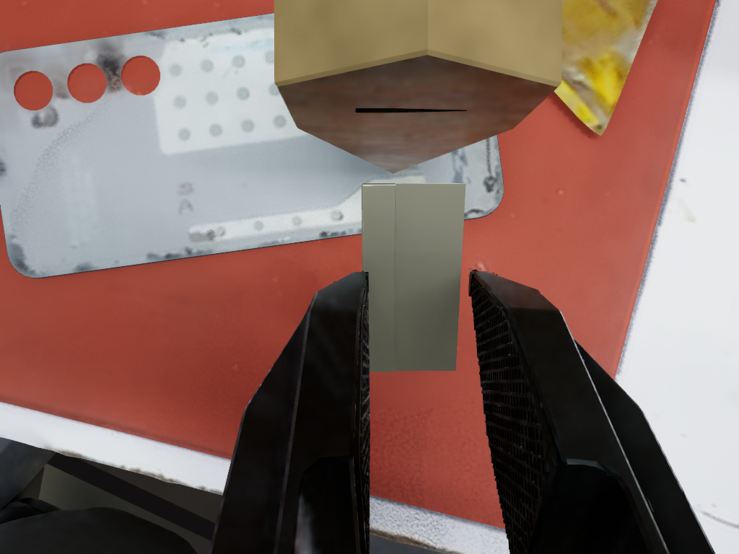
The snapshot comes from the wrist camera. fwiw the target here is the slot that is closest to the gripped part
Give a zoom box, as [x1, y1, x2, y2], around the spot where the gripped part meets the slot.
[230, 50, 670, 490]
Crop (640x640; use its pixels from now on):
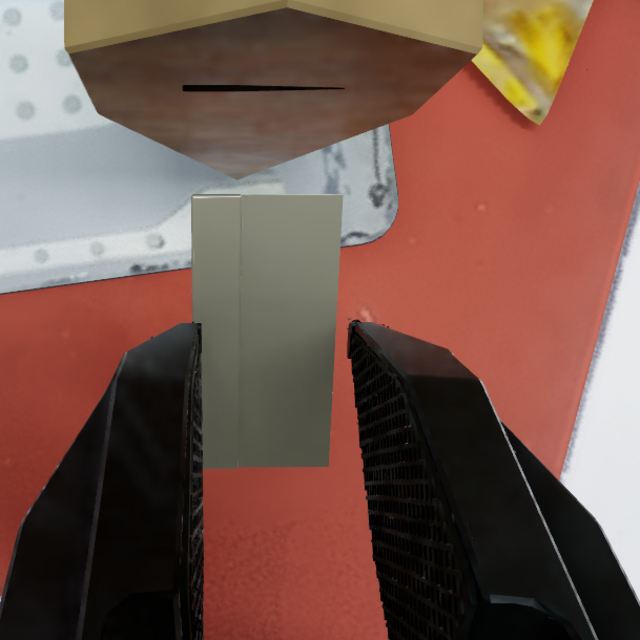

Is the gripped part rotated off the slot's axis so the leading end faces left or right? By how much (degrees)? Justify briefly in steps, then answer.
Leading end at (267, 194)
30 mm back along its center line: (262, 409)
If it were straight, that would be at (266, 427)
The difference has a component of 4.8 px left
At about 7.45 px/mm, that's 4.8 / 7.45 = 0.6 mm
Its tail end leans asin(0.6 / 30) = 1° that way, so its leading end points right
Answer: 1 deg right

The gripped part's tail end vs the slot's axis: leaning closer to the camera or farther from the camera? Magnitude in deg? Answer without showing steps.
17 deg farther

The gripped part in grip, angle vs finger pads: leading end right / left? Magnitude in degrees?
0 deg

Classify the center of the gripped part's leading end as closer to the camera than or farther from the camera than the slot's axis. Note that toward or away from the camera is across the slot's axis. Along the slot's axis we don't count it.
Closer

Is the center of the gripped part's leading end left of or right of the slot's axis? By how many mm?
0.5 mm right
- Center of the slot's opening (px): (263, 88)
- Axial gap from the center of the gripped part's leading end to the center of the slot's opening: 14.0 mm
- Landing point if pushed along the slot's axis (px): (267, 84)
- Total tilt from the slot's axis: 17 deg
